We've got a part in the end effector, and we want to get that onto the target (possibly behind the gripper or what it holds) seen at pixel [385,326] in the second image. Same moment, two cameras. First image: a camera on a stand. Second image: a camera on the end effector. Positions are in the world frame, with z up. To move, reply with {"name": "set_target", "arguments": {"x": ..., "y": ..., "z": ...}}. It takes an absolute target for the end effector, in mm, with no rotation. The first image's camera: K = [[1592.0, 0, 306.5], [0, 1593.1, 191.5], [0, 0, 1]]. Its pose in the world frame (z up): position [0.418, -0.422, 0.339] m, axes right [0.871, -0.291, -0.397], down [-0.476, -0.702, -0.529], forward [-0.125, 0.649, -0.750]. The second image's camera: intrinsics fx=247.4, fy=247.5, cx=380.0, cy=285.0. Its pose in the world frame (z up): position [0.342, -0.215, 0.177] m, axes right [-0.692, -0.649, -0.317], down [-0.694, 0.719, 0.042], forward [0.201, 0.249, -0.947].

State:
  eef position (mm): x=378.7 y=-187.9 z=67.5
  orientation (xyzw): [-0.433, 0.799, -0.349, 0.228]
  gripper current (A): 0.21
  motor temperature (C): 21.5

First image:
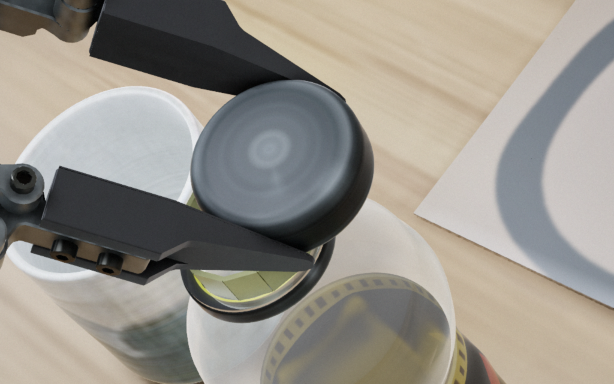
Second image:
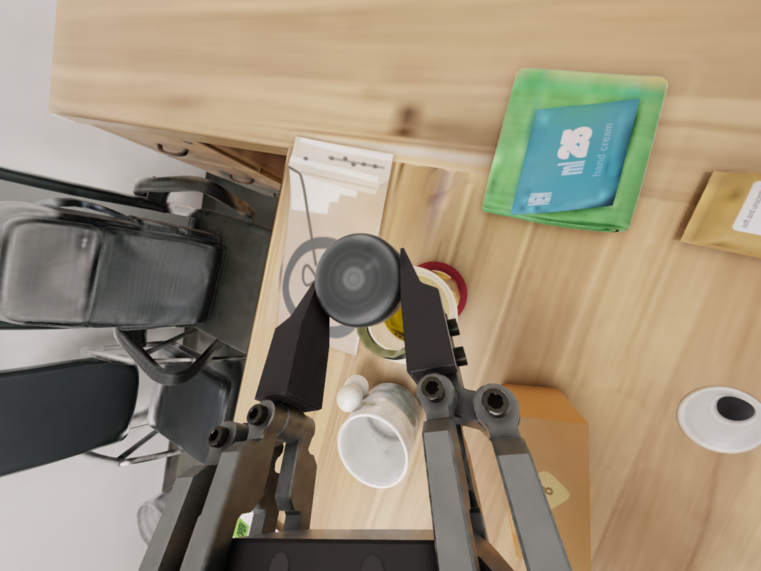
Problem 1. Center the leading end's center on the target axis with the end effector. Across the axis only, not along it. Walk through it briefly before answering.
Now at x=378.7 y=-187.9 z=67.5
Move by x=-19.3 y=16.3 z=0.0
x: 378.7 - 19.3 = 359.4
y: -187.9 + 16.3 = -171.6
z: 67.5 + 0.0 = 67.5
Final answer: {"name": "set_target", "arguments": {"x": 359.4, "y": -171.6, "z": 67.5}}
